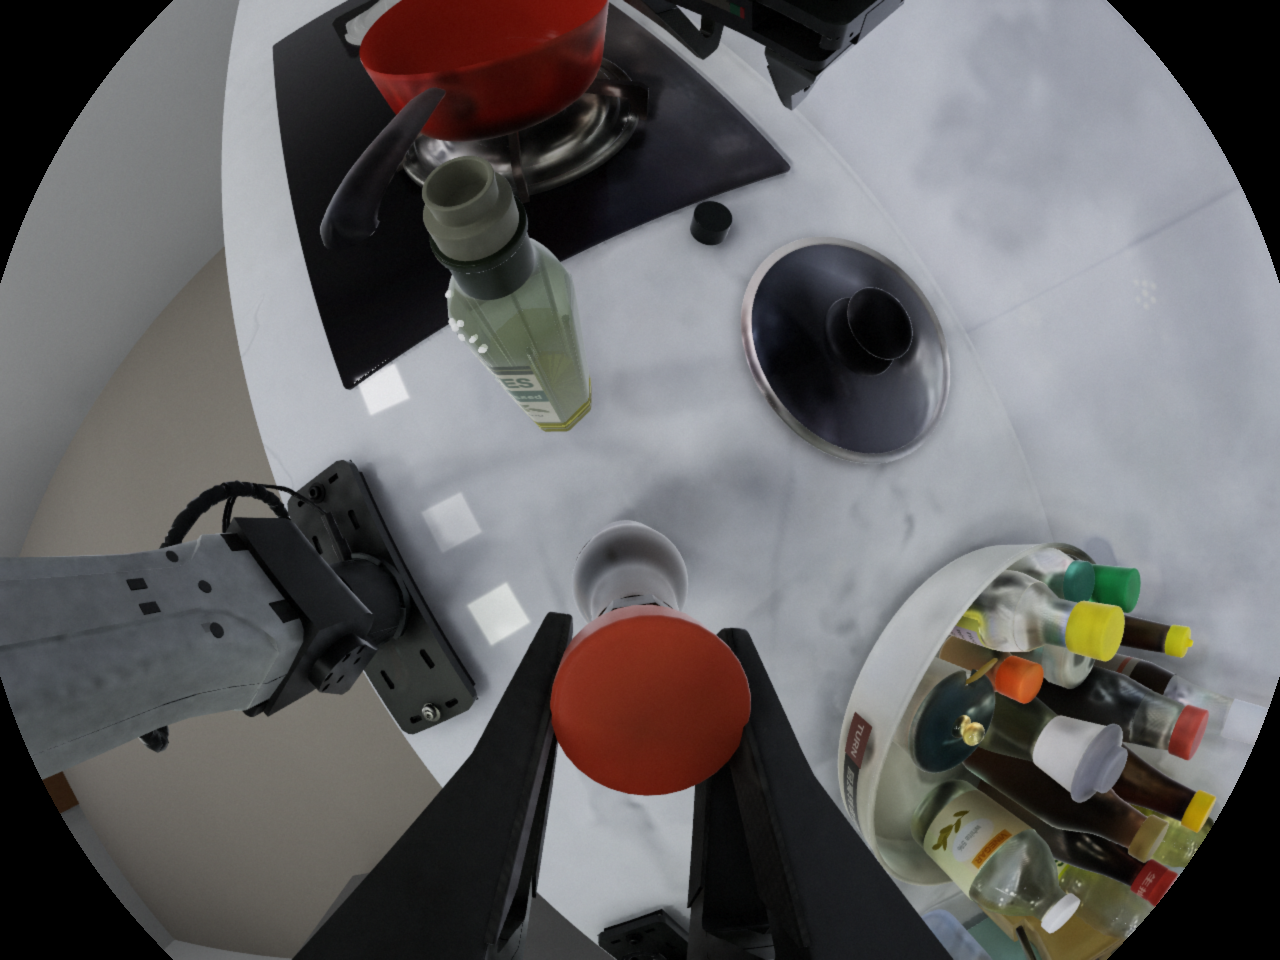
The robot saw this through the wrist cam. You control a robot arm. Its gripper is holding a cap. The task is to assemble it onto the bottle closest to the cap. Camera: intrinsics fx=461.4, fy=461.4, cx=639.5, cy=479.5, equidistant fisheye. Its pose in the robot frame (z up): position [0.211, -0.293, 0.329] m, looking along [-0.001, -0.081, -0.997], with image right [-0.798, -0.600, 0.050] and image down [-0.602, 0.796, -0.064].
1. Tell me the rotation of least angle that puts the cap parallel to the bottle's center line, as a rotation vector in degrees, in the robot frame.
[-4, 0, 0]

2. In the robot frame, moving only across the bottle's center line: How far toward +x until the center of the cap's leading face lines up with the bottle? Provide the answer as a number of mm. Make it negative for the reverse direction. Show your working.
Move to the right ≈ 0.4 mm, along [-0.70, -0.72, 0.00]
Move further from the camera ≈ 2.6 mm, along [-0.72, 0.70, 0.00]
x: 0.4 × -0.7 + 2.6 × -0.72 = -2.2 mm
So: -2.2

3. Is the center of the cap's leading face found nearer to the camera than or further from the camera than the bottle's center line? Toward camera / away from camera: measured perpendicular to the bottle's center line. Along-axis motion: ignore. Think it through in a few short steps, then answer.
Leading end at x=644, y=686, bottle at x=641, y=653
Gap along the axis ≈ 27.1 mm
Pushed straight on, it lands at x=637, y=643
Its miss has a component of 10.5 px nearer to the camera
Scale that way ≈ 4.05 px/mm
Offset = 10.5 / 4.05 = 2.6 mm
So: Nearer

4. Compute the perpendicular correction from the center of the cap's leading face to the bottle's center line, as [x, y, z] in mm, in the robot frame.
[-2.2, 1.5, 0.0]

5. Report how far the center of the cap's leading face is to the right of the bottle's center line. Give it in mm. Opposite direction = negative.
-0.4

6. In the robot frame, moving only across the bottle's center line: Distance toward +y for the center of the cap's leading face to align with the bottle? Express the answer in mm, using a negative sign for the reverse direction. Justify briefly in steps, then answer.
Move to the right ≈ 0.4 mm, along [-0.70, -0.72, 0.00]
Move further from the camera ≈ 2.6 mm, along [-0.72, 0.70, 0.00]
y: 0.4 × -0.72 + 2.6 × 0.7 = 1.5 mm
So: 1.5

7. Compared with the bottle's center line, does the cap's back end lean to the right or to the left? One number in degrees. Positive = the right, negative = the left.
3

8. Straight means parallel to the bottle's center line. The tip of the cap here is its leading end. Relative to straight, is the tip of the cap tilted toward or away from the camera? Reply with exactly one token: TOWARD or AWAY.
AWAY

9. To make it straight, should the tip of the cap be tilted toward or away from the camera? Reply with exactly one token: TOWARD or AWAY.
TOWARD

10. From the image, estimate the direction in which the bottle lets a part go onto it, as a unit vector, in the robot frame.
[0.00, 0.00, -1.00]

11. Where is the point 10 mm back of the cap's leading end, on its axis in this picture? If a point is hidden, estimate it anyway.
x=651, y=706

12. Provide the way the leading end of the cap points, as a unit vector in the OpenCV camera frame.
[-0.09, 0.12, 0.99]
